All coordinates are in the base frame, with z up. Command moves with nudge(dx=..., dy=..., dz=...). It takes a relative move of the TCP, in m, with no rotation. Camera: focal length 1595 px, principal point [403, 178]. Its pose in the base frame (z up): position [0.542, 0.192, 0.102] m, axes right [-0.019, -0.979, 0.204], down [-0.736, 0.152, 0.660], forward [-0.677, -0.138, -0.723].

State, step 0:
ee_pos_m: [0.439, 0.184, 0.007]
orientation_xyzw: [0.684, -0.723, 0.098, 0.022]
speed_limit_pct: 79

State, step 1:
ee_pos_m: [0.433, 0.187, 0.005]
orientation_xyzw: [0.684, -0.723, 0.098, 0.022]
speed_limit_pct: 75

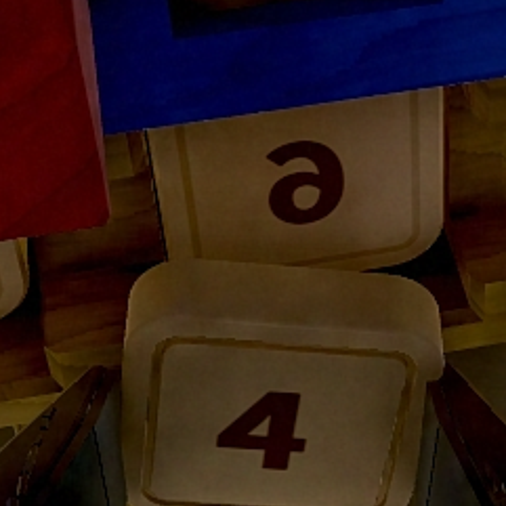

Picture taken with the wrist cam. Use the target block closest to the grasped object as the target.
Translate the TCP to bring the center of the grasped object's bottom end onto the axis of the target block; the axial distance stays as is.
nudge(dx=0.010, dy=-0.006, dz=0.000)

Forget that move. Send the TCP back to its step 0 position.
nudge(dx=0.006, dy=-0.003, dz=0.002)
